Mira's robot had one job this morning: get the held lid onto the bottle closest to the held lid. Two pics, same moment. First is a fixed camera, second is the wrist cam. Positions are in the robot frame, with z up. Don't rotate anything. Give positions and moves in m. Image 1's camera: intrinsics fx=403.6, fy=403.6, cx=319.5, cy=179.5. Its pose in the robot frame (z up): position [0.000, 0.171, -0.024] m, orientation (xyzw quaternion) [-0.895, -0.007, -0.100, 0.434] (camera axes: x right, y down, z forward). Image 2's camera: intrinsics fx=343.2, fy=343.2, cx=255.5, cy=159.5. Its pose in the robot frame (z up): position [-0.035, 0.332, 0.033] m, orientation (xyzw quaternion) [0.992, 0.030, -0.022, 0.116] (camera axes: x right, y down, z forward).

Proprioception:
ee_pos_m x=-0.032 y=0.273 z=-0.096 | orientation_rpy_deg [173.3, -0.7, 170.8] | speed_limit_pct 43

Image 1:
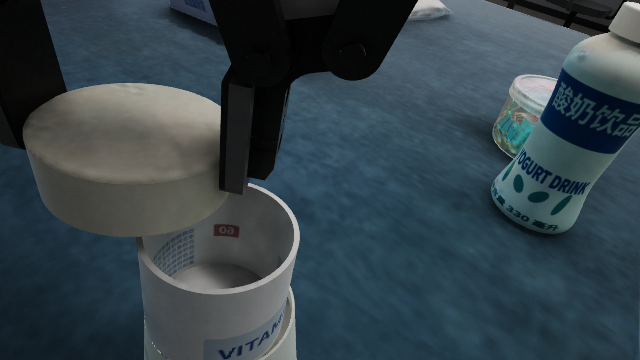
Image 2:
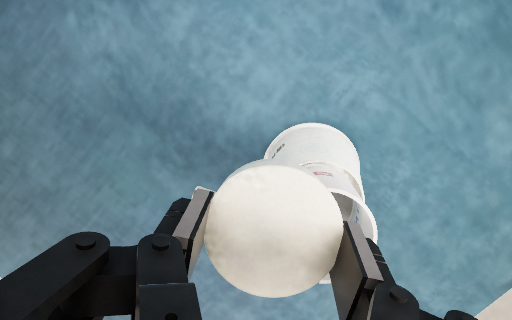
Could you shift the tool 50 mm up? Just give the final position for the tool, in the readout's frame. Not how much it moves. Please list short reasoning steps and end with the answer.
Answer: Now at x=-0.032 y=0.273 z=-0.096
Move by x=0.000 y=0.000 z=0.050
x: -0.032 + 0.000 = -0.032
y: 0.273 + 0.000 = 0.273
z: -0.096 + 0.050 = -0.046
=> x=-0.032 y=0.273 z=-0.046
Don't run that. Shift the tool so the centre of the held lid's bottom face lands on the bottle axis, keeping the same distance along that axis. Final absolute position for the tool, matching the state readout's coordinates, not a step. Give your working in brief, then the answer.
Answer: Now at x=-0.032 y=0.273 z=-0.096
Move by x=0.025 y=-0.011 z=0.000
x: -0.032 + 0.025 = -0.007
y: 0.273 - 0.011 = 0.262
z: -0.096 + 0.000 = -0.096
=> x=-0.007 y=0.262 z=-0.096
